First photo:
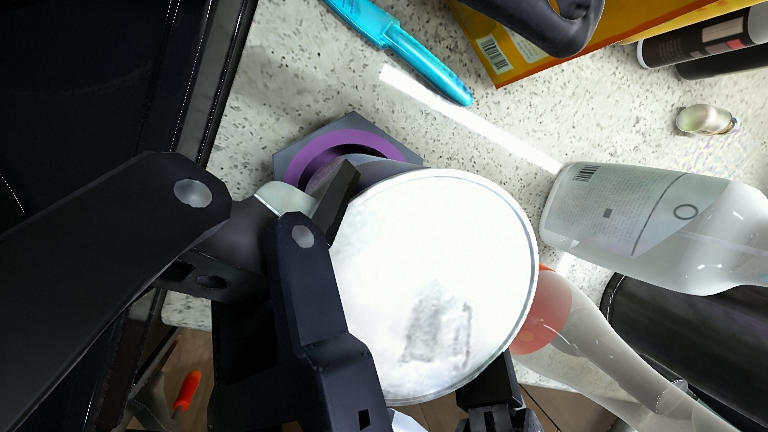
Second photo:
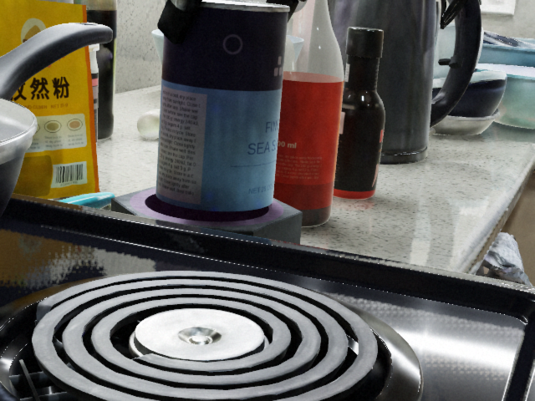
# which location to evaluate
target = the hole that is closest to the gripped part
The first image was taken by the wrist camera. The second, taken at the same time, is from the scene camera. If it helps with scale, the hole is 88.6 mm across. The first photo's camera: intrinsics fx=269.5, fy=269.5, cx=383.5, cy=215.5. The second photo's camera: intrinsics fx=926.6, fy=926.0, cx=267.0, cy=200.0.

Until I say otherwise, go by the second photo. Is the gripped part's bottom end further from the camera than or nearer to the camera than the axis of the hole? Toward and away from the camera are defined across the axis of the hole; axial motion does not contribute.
Further
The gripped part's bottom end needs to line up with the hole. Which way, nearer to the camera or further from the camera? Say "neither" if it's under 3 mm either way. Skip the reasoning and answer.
neither
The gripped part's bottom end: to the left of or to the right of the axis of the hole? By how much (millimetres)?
5 mm right
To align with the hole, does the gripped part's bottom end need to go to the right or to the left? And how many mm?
5 mm left
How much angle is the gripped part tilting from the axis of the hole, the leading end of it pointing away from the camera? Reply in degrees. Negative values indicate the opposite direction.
-0.6
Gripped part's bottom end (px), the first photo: (356, 207)
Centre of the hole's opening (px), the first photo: (352, 200)
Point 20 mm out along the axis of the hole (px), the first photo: (356, 205)
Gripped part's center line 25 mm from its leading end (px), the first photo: (362, 214)
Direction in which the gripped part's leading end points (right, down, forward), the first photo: [-0.26, -0.25, 0.93]
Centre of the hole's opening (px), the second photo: (207, 204)
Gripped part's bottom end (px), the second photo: (214, 196)
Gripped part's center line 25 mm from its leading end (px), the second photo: (216, 162)
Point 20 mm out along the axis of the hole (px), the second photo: (208, 177)
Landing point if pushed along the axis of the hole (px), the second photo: (214, 204)
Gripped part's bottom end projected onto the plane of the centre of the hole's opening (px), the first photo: (355, 205)
